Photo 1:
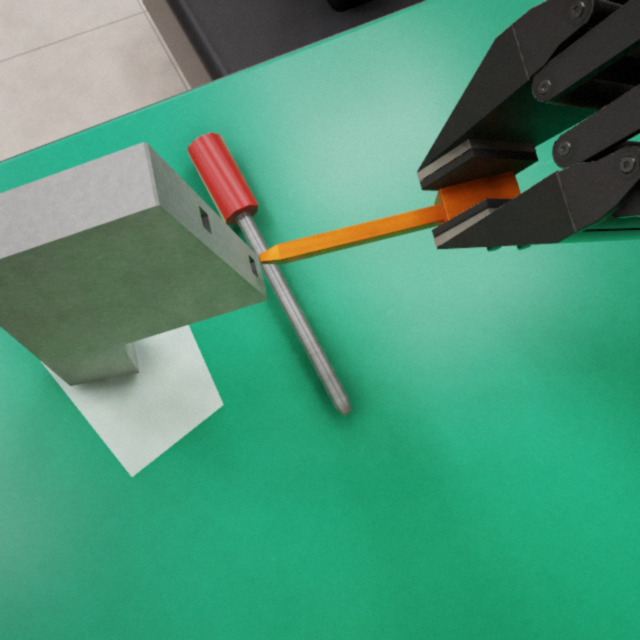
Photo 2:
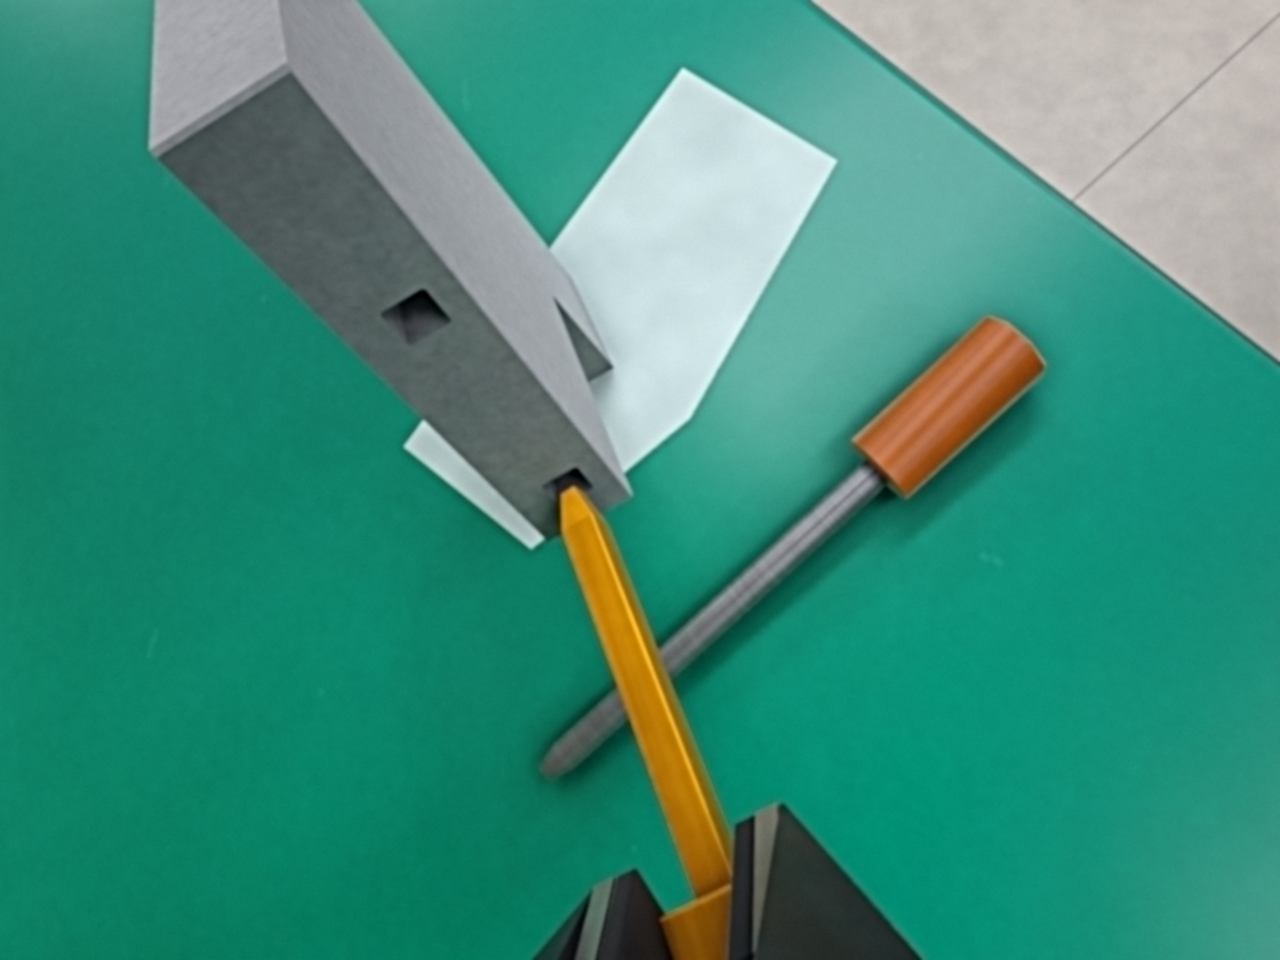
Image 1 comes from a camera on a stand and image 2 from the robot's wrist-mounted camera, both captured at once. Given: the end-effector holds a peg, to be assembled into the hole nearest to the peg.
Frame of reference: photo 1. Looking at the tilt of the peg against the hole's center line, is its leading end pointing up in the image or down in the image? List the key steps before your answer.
Leading end at (259, 259)
50 mm back along its center line: (427, 217)
If it were straight, that would be at (427, 205)
The difference has a component of 11.8 px down in the image
At about 3.54 px/mm, that's 11.8 / 3.54 = 3.3 mm
Its back end leans asin(3.3 / 50) = 4° that way, so its leading end points up in the image
Answer: up
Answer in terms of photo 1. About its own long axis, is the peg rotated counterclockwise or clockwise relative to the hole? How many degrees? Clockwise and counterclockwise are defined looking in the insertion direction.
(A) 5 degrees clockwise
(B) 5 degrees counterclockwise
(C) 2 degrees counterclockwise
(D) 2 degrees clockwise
B
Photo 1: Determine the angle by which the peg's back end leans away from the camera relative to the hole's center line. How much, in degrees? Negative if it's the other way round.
8
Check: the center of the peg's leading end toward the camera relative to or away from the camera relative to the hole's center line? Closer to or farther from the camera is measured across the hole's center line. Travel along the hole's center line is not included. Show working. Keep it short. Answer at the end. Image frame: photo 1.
Photo 1: leading end at (259, 259), hole at (253, 266)
Photo 2: leading end at (571, 492), hole at (567, 486)
Let g be the gap along the axis, d the offset away from photo 1's camera, and s the offset downward in photo 1
s ≈ -1.4 mm
In photo 1 it looks 2.4 mm out along the axis: 0.98 g + 0.22 d = 2.4
In photo 2 it looks 0.2 mm across the axis (right is positive): 0.6 d - 0.8 s = 0.2
Solving: g = 2.8 mm, d = -1.5 mm
Answer: toward
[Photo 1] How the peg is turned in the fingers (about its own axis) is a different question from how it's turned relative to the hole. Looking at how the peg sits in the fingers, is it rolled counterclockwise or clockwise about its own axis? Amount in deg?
1 degree counterclockwise
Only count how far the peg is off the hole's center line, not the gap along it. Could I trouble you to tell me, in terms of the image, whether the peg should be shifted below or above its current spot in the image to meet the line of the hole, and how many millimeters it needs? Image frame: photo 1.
Below, 1.4 mm
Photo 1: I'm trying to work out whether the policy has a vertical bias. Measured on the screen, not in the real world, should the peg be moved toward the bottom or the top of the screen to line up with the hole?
Bottom
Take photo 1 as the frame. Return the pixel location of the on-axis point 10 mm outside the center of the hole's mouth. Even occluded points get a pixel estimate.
(285, 256)
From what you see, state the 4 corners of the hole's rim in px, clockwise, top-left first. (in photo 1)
(248, 254), (254, 260), (258, 278), (252, 272)
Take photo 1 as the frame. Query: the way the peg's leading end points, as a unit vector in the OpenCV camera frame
[-0.97, 0.24, 0.01]
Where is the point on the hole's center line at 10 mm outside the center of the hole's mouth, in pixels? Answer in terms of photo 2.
(586, 541)
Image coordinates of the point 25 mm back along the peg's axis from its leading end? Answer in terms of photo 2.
(633, 655)
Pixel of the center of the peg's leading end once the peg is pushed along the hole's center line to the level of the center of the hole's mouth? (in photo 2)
(565, 477)
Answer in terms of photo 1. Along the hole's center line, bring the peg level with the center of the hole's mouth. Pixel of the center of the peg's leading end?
(250, 262)
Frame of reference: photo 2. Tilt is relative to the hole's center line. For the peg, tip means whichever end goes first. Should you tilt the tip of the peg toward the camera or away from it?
away
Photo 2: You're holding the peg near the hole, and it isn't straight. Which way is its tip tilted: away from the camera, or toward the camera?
toward
